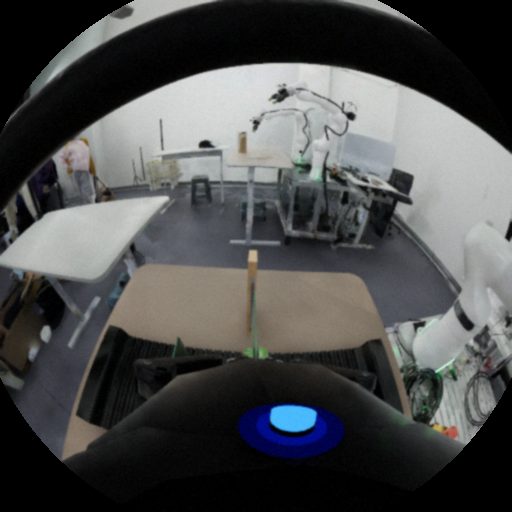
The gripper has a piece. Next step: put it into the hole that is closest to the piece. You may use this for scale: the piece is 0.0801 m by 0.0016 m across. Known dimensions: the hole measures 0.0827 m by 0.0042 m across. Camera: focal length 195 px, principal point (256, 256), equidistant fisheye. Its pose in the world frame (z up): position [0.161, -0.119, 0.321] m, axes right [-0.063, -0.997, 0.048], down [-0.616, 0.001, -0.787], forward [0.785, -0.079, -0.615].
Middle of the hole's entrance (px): (251, 307)
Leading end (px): (253, 316)
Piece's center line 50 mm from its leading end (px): (252, 340)
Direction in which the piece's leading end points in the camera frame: [-0.01, -0.29, 0.96]
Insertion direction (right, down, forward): [0.00, -0.36, 0.93]
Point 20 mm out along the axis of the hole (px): (251, 315)
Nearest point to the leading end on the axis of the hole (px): (251, 316)
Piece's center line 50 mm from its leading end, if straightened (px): (252, 342)
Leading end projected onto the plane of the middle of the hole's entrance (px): (253, 306)

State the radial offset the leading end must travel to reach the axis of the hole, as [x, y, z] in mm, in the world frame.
[-0.1, 2.0, -0.8]

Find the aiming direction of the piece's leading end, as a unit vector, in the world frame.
[0.93, -0.06, -0.36]

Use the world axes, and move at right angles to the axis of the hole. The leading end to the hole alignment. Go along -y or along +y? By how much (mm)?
+y, 2.0 mm

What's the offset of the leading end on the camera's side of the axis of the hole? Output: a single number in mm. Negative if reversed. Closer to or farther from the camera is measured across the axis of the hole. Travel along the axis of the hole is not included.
0.8

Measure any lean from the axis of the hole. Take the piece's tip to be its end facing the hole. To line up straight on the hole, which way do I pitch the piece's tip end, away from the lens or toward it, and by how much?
Toward the lens, 4°

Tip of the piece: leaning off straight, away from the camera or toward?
Away
